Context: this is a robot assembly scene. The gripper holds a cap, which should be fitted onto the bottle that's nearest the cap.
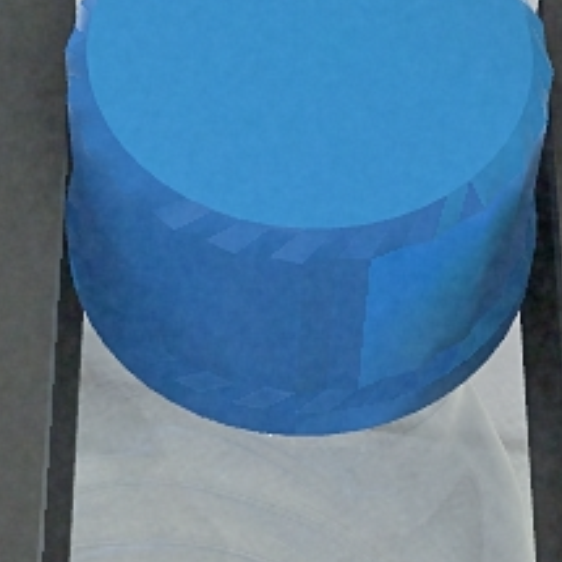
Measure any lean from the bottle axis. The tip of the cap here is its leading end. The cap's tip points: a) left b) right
b
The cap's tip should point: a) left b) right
a
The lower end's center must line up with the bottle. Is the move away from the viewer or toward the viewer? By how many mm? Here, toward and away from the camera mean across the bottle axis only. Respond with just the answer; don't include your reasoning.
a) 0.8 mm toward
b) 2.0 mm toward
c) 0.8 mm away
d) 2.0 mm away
d
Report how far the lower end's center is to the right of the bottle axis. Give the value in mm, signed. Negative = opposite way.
-2.0
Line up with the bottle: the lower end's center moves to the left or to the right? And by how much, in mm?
2.0 mm right
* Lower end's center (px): (301, 233)
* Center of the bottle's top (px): (314, 287)
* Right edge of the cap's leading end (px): (528, 281)
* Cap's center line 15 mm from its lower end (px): (308, 103)
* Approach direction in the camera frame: [-0.18, 0.58, 0.80]
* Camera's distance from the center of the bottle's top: 16.4 cm
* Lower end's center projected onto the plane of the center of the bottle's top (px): (283, 301)
